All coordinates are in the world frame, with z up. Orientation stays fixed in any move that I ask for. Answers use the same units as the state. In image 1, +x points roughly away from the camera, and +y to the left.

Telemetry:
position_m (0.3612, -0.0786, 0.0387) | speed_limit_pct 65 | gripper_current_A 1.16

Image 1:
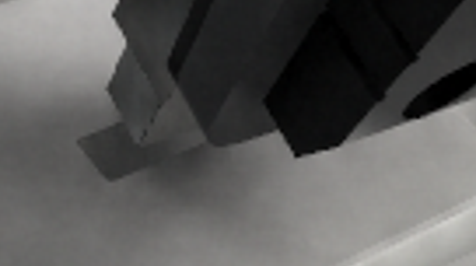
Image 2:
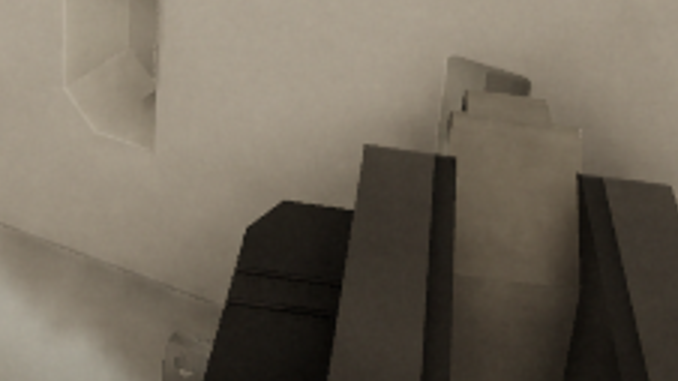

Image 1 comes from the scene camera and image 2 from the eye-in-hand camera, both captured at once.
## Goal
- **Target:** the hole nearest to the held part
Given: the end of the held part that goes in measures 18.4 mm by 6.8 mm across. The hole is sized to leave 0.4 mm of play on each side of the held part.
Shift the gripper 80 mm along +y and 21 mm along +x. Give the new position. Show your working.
Now at (0.3612, -0.0786, 0.0387)
Move by (0.0210, 0.0800, 0.0000)
x: 0.3612 + 0.0210 = 0.3822
y: -0.0786 + 0.0800 = 0.0014
z: 0.0387 + 0.0000 = 0.0387
Final answer: (0.3822, 0.0014, 0.0387)
